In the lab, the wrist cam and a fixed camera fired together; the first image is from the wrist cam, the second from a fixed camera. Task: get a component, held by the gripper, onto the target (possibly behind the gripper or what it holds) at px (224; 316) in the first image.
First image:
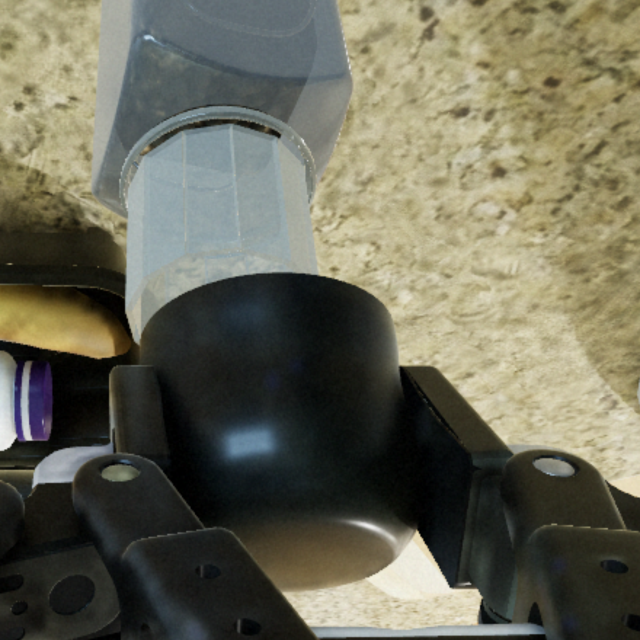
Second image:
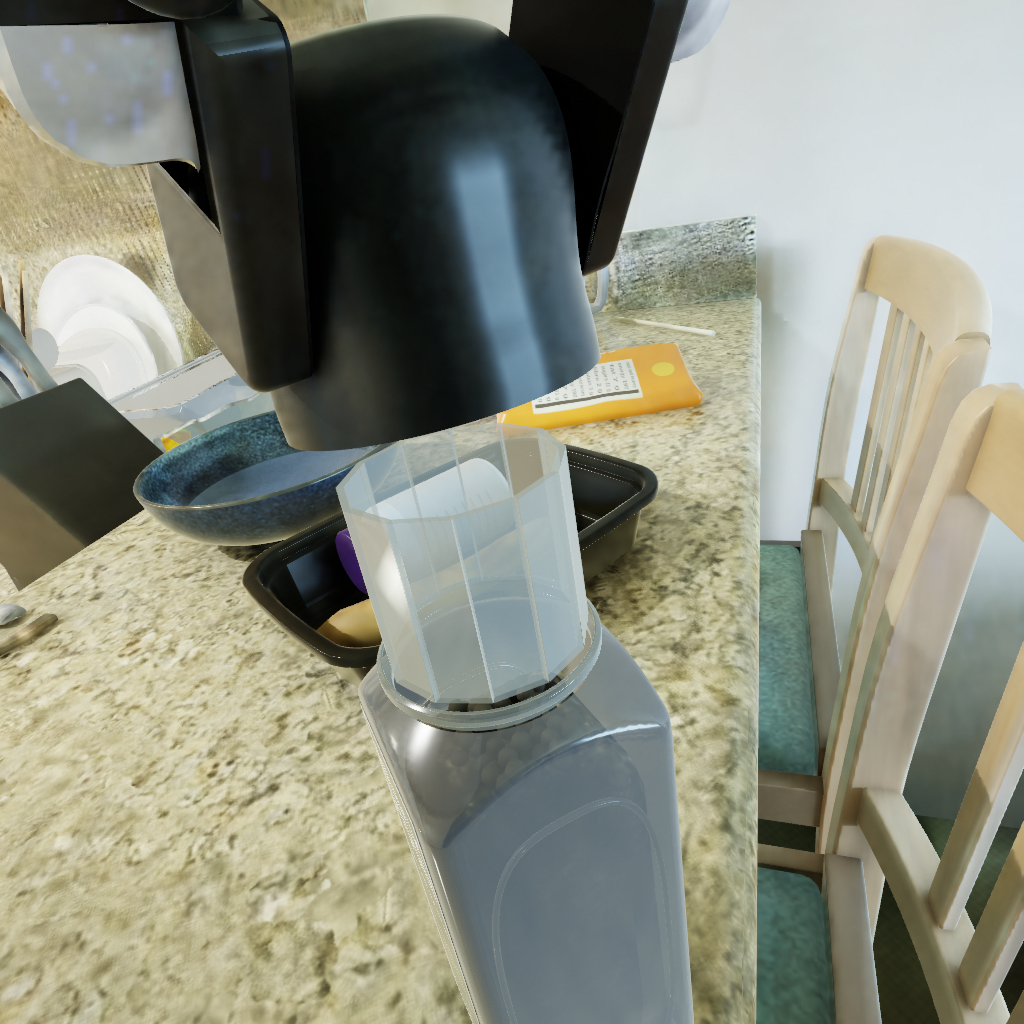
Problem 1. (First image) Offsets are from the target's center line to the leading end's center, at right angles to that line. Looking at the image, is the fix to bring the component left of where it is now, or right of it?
The fix is to bring it left.

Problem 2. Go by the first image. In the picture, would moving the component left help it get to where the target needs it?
Yes

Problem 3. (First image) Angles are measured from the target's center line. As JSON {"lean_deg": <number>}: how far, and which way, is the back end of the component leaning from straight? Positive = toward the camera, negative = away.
{"lean_deg": -7}

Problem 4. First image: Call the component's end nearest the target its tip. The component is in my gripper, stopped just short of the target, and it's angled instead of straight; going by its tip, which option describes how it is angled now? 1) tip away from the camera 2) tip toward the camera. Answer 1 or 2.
2

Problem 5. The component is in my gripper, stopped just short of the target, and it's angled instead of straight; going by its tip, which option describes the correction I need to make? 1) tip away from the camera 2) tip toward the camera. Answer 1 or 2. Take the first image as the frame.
1

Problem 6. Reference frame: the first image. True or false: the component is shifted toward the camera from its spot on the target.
True

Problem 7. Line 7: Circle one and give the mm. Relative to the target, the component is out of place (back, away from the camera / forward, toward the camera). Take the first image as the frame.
Forward, toward the camera, 12 mm
